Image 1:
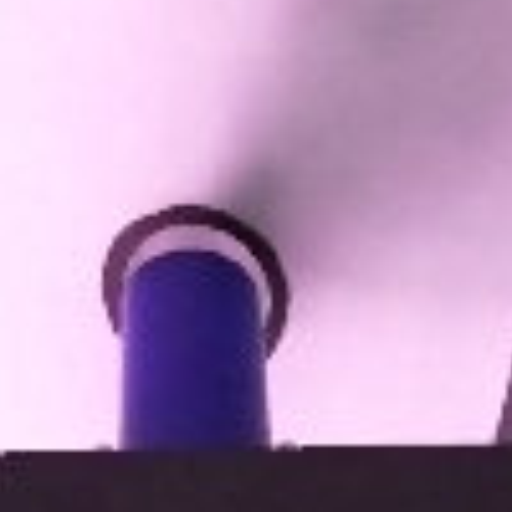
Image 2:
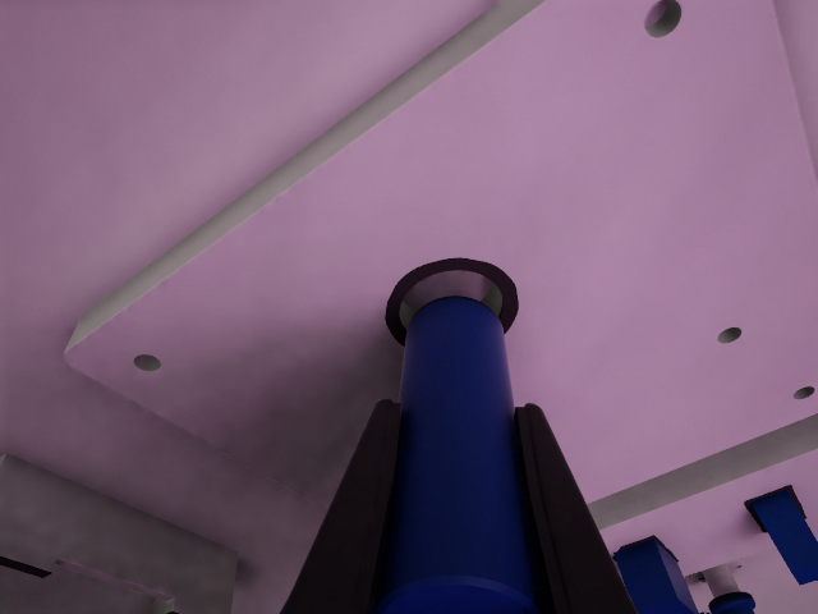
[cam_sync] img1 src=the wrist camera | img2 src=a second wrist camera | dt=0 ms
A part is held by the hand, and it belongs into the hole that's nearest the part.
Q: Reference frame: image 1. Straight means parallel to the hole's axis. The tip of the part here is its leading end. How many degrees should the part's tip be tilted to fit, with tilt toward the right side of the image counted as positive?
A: 10.8°
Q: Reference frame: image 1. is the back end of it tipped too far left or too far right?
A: right
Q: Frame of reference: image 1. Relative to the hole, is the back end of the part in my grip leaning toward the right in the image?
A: Yes
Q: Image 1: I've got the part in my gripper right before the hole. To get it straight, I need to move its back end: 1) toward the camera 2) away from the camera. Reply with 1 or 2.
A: 1
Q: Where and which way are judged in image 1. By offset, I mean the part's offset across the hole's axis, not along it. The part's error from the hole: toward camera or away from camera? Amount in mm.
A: Toward camera, 1.9 mm.
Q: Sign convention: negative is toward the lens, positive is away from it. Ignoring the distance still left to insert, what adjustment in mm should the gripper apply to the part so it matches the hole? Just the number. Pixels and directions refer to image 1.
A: 1.9
